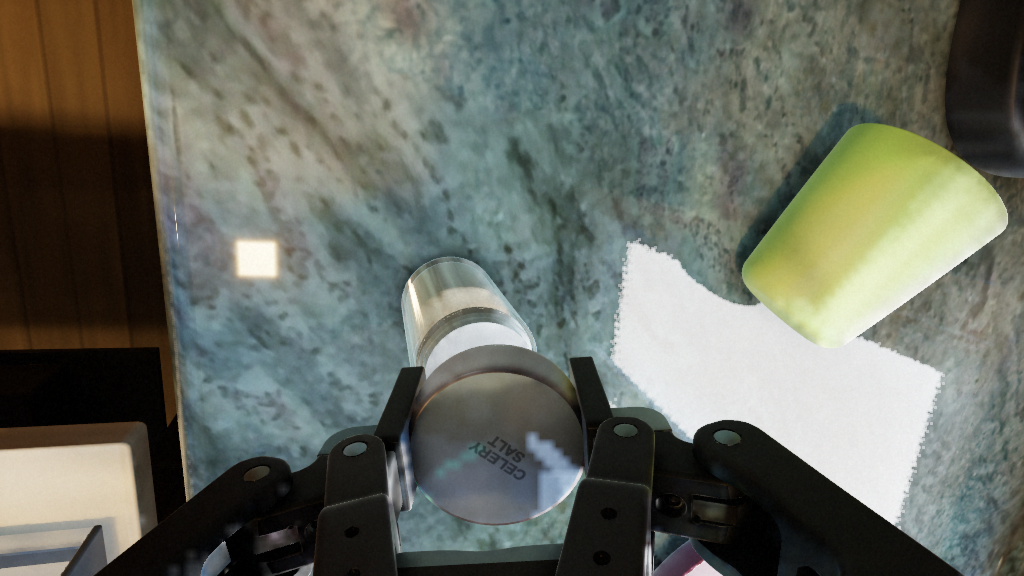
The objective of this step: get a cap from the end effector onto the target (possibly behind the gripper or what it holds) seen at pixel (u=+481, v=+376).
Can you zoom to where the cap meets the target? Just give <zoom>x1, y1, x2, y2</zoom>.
<zoom>310, 270, 600, 560</zoom>
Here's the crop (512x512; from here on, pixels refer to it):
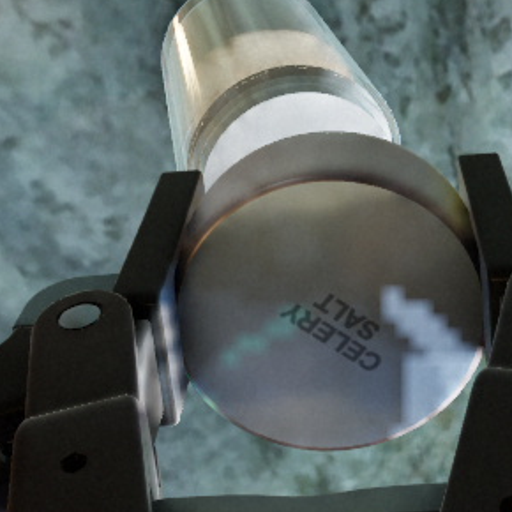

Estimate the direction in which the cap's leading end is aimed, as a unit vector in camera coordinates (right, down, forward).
[-0.01, -0.28, 0.96]

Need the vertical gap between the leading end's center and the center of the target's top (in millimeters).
31.9 mm

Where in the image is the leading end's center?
[330, 266]

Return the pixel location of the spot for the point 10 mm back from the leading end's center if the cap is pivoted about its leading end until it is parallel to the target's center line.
[345, 301]

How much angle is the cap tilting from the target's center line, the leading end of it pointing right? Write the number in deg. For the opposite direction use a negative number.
12

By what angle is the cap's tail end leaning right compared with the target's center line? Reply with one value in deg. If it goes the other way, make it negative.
-12

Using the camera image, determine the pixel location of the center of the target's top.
[302, 187]

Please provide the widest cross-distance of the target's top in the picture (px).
217 px

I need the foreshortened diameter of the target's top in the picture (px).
191 px

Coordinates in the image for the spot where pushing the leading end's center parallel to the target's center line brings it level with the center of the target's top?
[294, 179]

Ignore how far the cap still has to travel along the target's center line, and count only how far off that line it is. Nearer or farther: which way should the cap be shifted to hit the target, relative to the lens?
Farther

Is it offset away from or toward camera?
Toward

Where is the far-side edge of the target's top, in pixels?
[338, 273]
